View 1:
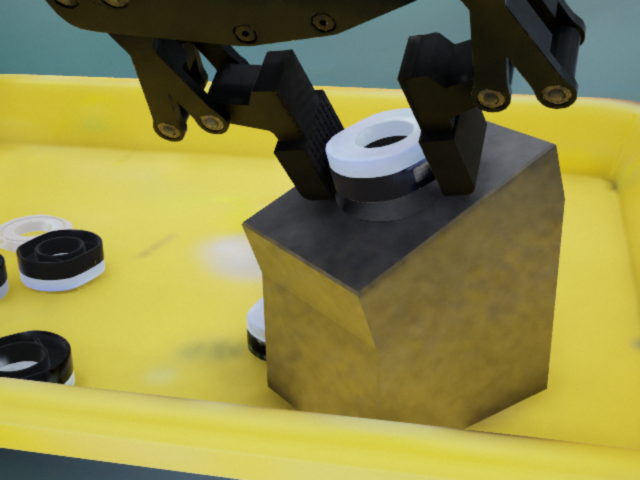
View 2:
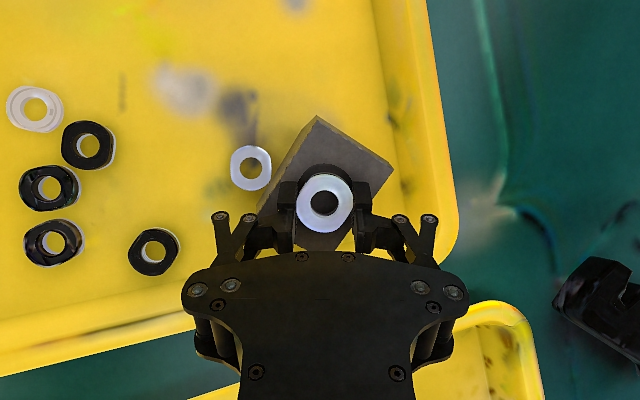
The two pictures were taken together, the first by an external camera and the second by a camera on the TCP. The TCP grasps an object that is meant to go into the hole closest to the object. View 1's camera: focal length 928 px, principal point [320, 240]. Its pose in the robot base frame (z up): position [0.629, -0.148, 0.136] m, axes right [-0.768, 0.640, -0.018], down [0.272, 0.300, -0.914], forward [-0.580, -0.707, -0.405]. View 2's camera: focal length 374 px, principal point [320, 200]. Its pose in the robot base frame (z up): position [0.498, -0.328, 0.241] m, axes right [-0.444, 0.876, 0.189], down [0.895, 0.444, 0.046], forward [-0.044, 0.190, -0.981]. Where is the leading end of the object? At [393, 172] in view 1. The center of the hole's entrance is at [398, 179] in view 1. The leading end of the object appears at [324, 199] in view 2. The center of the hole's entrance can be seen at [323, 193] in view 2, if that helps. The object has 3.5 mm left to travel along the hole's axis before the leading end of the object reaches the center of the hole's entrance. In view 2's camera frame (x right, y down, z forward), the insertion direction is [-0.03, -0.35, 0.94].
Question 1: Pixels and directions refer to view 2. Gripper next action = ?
Tilt the object's rear end 8.0 degrees away from the camera, pivoting on its leading end. Shift the object 2.1 mm toward the camera. Then guide it straight in.
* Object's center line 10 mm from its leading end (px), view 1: [383, 133]
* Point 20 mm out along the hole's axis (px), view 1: [377, 106]
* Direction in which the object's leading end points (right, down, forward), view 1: [0.26, 0.85, 0.47]
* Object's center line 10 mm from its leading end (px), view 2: [324, 204]
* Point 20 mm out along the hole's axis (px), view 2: [325, 208]
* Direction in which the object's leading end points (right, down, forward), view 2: [0.00, -0.22, 0.98]
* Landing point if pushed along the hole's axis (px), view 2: [324, 197]
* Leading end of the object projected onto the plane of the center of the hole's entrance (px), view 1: [397, 185]
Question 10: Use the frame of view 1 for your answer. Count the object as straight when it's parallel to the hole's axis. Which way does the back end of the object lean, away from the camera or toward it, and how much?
Away from the camera, 7.8 degrees.
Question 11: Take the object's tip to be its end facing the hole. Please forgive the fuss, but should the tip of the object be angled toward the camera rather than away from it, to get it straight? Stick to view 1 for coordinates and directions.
No
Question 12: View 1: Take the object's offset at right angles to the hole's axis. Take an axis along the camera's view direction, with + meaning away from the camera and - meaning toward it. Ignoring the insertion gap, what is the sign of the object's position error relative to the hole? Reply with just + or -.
-
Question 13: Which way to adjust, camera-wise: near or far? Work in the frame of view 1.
Far.
